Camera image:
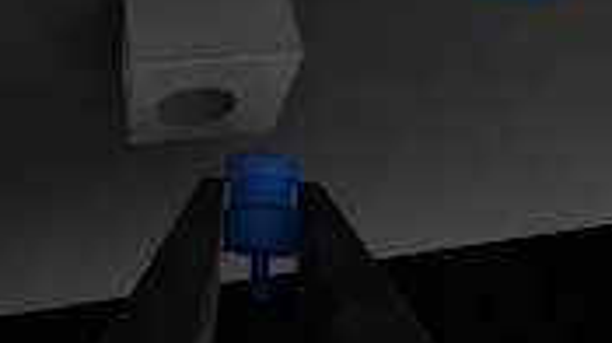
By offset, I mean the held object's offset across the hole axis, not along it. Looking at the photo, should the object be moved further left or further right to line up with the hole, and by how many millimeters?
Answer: Further left, 10.5 mm
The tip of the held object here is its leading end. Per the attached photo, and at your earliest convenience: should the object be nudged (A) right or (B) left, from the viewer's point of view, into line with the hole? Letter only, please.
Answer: B
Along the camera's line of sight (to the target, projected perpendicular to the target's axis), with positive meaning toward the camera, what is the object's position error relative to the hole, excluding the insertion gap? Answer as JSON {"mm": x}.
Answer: {"mm": 3.8}
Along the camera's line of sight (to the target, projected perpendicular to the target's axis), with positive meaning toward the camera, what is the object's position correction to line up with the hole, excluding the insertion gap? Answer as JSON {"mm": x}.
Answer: {"mm": -3.8}
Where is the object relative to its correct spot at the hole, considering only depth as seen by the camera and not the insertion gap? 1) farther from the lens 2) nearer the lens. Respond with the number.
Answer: 2
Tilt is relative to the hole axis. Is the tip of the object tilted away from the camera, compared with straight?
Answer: No
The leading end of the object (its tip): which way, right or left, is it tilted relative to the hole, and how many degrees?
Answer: Right, 12°
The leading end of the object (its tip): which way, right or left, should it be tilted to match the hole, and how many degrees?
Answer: Left, 12°
